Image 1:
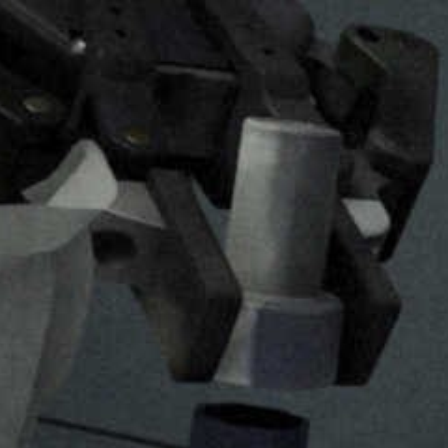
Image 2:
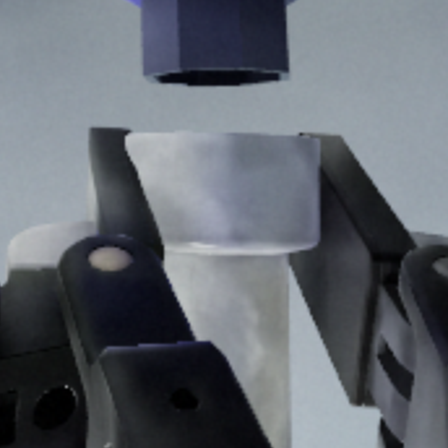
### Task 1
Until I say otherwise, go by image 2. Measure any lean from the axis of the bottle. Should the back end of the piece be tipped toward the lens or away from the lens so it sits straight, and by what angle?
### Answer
Toward the lens, 2°
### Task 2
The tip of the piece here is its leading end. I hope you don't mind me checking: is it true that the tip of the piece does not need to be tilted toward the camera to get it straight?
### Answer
Yes
